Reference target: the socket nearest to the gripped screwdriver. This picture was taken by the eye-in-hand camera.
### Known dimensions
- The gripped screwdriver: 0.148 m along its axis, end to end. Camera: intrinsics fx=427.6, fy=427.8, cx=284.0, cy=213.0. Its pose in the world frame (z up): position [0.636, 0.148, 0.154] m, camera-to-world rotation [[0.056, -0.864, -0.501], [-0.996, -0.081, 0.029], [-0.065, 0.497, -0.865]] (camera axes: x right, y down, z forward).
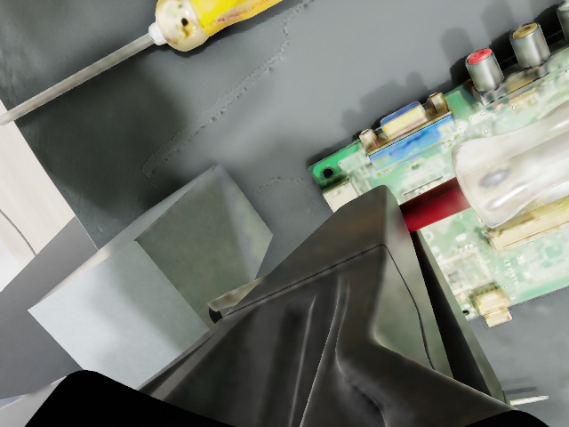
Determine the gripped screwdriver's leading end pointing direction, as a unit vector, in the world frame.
[-0.65, 0.73, -0.19]
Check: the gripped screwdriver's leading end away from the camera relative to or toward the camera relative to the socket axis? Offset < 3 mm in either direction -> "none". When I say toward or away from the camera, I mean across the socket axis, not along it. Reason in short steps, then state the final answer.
Leading end at x=211, y=307, socket at x=215, y=315
Gap along the axis ≈ 6.0 mm
Pushed straight in, it lands at x=193, y=317
Its miss has a component of 20.7 px toward the camera
Scale that way ≈ 2.26 px/mm
Offset = 20.7 / 2.26 = 9.2 mm
Final answer: Toward
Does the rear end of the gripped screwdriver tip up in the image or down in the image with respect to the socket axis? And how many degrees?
Down, 3 deg
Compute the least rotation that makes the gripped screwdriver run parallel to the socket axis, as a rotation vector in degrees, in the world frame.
[9, 7, -3]
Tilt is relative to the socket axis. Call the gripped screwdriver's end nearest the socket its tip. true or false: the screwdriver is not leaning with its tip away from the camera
false
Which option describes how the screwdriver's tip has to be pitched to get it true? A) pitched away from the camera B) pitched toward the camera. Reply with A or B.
B
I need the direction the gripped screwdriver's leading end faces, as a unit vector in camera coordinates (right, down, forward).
[-0.75, 0.41, 0.52]
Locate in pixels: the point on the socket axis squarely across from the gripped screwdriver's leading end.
x=232, y=306
